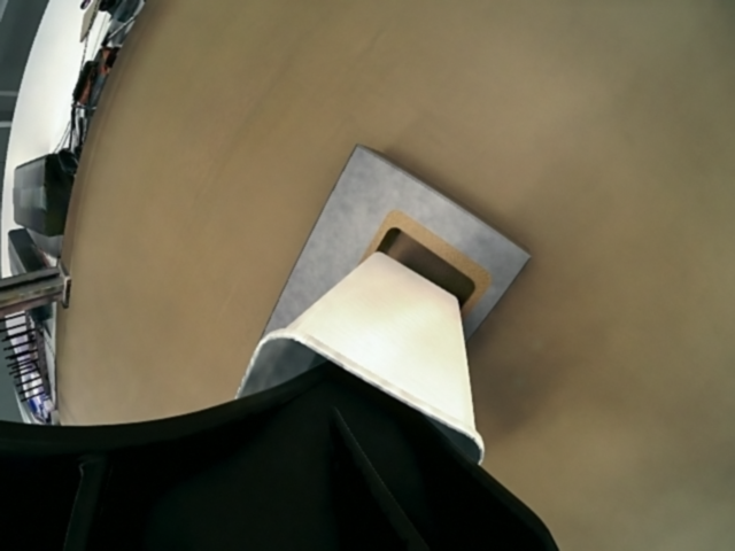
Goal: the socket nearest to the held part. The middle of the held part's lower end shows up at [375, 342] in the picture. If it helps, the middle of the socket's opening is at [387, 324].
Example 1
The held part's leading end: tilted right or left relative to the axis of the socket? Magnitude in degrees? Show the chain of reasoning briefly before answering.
Leading end at [375, 342]
30 mm back along its center line: [360, 375]
If it were straight, that would be at [347, 367]
The difference has a component of 12.5 px right
At about 2.24 px/mm, that's 12.5 / 2.24 = 5.6 mm
Its rear end leans asin(5.6 / 30) = 11° that way, so its leading end points left
=> left, 11°

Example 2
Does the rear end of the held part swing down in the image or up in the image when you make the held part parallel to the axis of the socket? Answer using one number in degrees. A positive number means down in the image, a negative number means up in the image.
-5

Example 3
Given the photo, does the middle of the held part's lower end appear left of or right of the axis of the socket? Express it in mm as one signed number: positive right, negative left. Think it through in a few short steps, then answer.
Leading end at [375, 342], socket at [387, 324]
Gap along the axis ≈ 7.6 mm
Pushed straight in, it lands at [380, 336]
Its miss has a component of 6.5 px left
Scale that way ≈ 1.9 px/mm
Offset = 6.5 / 1.9 = 3.4 mm
=> -3.4

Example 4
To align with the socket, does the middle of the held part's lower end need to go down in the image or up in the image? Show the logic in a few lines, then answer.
Leading end at [375, 342], socket at [387, 324]
Gap along the axis ≈ 7.6 mm
Pushed straight in, it lands at [380, 336]
Its miss has a component of 13.4 px down in the image
Scale that way ≈ 1.87 px/mm
Offset = 13.4 / 1.87 = 7.2 mm
=> up
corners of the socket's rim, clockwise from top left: [391, 223], [479, 284], [382, 408], [314, 353]
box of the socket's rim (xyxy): [314, 223, 479, 408]
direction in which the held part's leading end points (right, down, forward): [0.22, -0.29, 0.93]
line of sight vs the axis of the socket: 28°
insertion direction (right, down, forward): [0.40, -0.19, 0.90]
